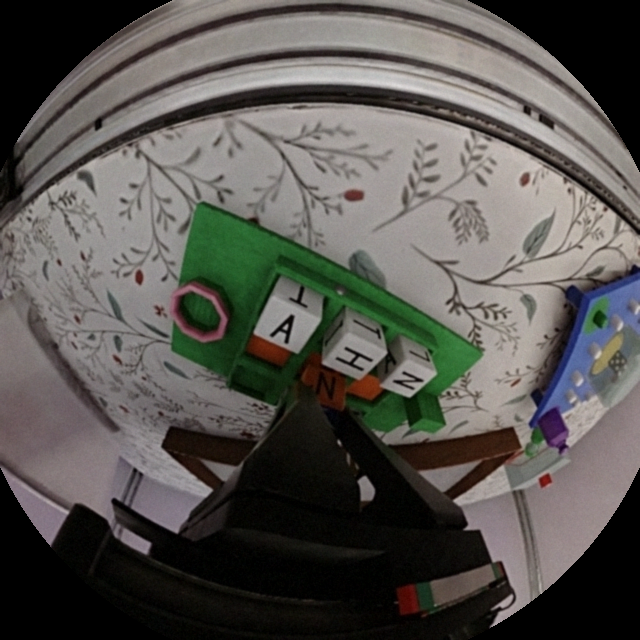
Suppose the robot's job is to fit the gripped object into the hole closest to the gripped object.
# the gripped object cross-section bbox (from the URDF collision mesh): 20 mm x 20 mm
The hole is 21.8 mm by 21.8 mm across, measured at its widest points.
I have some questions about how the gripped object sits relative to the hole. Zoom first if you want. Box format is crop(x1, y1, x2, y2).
crop(260, 320, 360, 420)
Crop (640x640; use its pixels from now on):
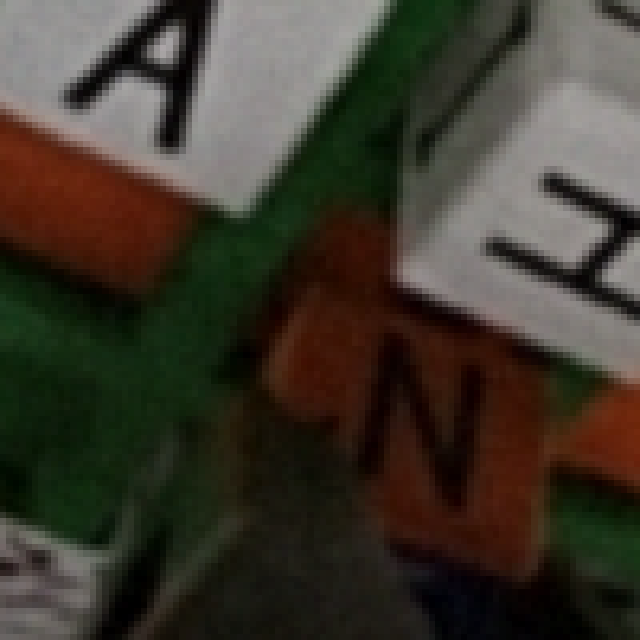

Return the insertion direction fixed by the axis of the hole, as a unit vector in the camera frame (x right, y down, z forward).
[0.06, -0.57, 0.82]

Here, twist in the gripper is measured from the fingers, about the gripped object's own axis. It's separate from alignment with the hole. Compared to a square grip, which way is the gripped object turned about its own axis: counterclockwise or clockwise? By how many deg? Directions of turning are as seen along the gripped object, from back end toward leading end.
13° counterclockwise

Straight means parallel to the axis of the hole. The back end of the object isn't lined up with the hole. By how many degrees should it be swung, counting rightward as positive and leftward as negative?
+5°

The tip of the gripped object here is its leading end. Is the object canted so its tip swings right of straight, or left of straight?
Right

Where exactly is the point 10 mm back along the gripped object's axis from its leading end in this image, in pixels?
[369, 497]

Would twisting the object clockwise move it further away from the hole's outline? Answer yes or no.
No

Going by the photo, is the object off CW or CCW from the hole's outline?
It's off 6° CCW.

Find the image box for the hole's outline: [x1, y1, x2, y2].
[204, 201, 595, 470]

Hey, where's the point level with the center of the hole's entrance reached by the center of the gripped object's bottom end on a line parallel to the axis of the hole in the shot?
[393, 344]

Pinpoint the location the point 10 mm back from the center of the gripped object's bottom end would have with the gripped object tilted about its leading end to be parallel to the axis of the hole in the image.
[381, 501]

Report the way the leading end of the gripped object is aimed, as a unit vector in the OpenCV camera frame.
[0.14, -0.53, 0.84]

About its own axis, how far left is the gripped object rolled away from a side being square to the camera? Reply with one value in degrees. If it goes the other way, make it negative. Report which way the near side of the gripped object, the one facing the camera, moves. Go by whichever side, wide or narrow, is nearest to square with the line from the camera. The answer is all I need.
-15

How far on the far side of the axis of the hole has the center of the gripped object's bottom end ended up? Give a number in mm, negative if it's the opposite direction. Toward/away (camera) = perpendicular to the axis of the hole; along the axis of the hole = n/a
0

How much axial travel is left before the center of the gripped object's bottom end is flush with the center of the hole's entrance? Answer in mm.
6 mm

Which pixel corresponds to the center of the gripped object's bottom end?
[388, 399]

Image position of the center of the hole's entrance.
[393, 348]
